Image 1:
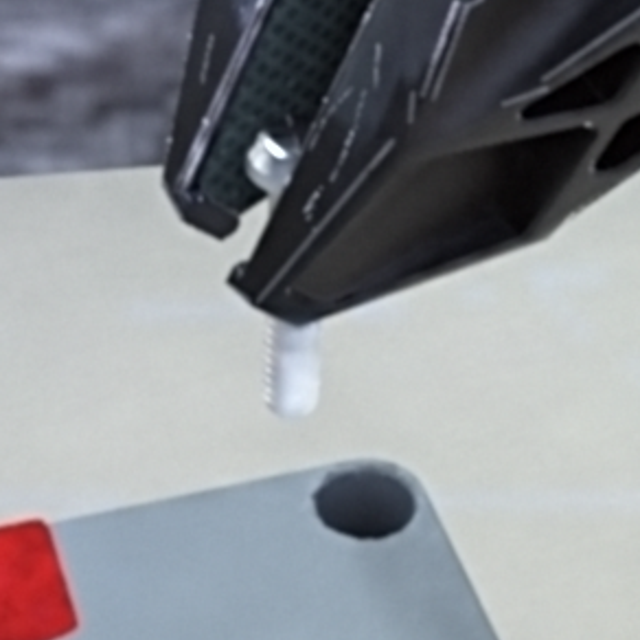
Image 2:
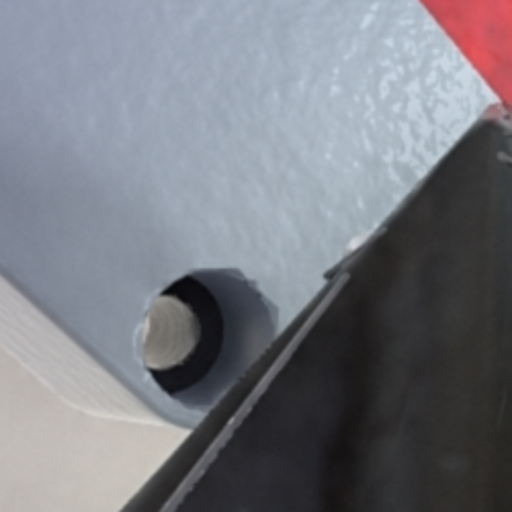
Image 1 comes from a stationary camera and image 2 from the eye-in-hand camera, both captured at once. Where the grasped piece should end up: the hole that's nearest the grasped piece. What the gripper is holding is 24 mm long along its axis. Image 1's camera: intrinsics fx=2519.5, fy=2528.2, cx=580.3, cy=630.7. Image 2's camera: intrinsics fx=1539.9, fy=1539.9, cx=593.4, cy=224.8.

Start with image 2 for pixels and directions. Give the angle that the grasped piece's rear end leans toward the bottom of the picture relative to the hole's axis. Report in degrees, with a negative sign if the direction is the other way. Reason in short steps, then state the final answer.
Leading end at (369, 265)
10 mm back along its center line: (461, 284)
If it were straight, that would be at (460, 267)
The difference has a component of 16.6 px toward the bottom of the picture
At about 20.4 px/mm, that's 16.6 / 20.4 = 0.8 mm
Its rear end leans asin(0.8 / 10) = 5° that way, so its leading end points toward the top of the picture
Answer: 5

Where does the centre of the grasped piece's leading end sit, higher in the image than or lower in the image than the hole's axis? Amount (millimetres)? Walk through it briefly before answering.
Leading end at (369, 265), hole at (212, 339)
Gap along the axis ≈ 12.1 mm
Pushed straight in, it lands at (280, 263)
Its miss has a component of 80.6 px toward the top of the picture
Scale that way ≈ 16.71 px/mm
Offset = 80.6 / 16.71 = 4.8 mm
Answer: higher, 4.8 mm

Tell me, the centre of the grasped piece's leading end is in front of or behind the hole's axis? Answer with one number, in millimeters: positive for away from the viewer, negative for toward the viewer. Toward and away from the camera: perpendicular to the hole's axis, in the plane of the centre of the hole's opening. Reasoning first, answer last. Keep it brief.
Image 2: leading end at (369, 265), hole at (212, 339)
Image 1: leading end at (290, 405), hole at (365, 502)
Let g be the gap along the axis, d the offset away from image 2's camera, and s the offset downward in image 2
s ≈ -4.8 mm
In image 2 it looks 7.6 mm out along the axis: 0.36 g + 0.93 d + 0.07 s = 7.6
In image 1 it looks 7.1 mm out along the axis: 0.71 g + 0.37 d + 0.59 s = 7.1
Solving: g = 12.0 mm, d = 3.9 mm
Answer: 3.9

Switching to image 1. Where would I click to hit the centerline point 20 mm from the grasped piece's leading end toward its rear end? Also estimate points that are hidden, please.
(297, 181)

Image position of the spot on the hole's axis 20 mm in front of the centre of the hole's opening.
(368, 309)

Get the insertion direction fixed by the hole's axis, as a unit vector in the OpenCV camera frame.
[-0.07, 0.67, 0.73]

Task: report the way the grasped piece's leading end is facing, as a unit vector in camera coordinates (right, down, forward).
[-0.10, 0.73, 0.68]

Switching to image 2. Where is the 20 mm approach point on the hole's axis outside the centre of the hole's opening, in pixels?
(362, 359)

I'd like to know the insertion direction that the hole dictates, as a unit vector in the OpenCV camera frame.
[-0.57, 0.01, 0.82]

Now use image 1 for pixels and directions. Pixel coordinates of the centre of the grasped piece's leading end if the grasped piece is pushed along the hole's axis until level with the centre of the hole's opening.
(291, 518)

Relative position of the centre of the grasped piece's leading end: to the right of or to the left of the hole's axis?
left

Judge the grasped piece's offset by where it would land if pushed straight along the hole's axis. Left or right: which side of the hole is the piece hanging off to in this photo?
left
